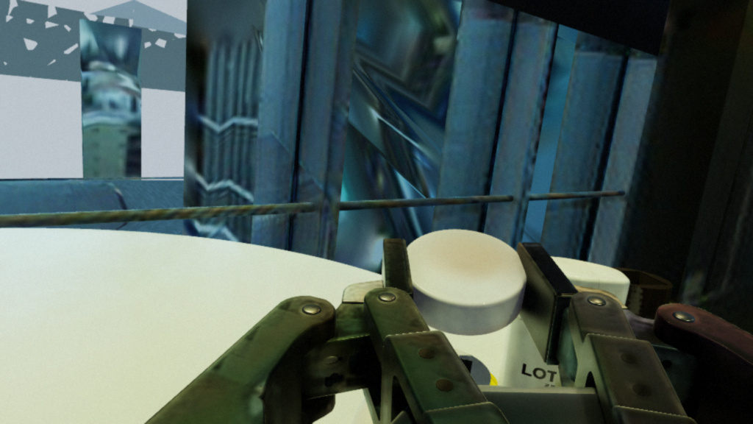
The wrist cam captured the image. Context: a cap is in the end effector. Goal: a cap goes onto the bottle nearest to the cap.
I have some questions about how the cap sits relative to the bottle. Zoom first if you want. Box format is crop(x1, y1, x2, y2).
crop(340, 214, 550, 424)
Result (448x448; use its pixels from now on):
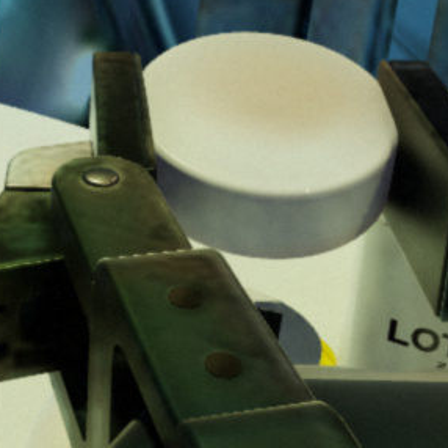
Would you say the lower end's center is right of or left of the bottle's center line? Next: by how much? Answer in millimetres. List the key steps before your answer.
Lower end at (256, 166), bottle at (212, 327)
Gap along the axis ≈ 27.7 mm
Pushed straight on, it lands at (234, 330)
Its miss has a component of 22.2 px right
Scale that way ≈ 6.34 px/mm
Offset = 22.2 / 6.34 = 3.5 mm
Answer: Right, 3.5 mm
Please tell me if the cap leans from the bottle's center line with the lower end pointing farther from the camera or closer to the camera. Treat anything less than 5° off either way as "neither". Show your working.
If it were straight, the cap would be seen about 71° from end-on
It's seen about 50° from end-on
Its top leans 71 - 50 = 21° closer to the camera, so its lower end points farther from the camera
Answer: Farther
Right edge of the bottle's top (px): (322, 347)
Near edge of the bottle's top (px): (203, 385)
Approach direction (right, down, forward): [-0.09, 0.98, 0.20]
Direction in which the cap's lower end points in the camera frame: [-0.01, 0.85, 0.53]
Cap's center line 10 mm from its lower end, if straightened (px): (264, 105)
